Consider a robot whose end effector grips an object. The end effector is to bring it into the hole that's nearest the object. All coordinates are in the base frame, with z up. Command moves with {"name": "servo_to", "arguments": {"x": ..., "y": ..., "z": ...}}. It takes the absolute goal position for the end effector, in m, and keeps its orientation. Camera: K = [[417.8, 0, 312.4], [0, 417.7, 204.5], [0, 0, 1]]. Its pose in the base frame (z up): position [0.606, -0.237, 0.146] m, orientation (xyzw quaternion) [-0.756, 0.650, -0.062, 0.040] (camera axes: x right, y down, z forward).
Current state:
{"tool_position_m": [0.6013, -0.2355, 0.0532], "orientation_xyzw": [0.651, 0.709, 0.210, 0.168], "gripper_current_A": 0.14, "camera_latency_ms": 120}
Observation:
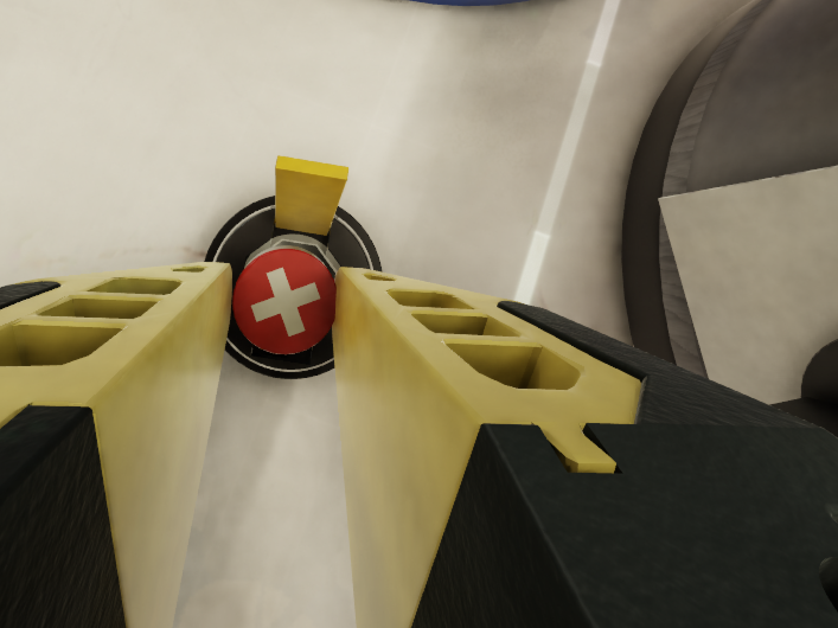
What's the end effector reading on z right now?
0.0532 m
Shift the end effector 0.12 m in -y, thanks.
{"name": "servo_to", "arguments": {"x": 0.6013, "y": -0.3555, "z": 0.0532}}
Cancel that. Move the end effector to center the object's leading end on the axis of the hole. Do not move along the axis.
{"name": "servo_to", "arguments": {"x": 0.6008, "y": -0.2368, "z": 0.0532}}
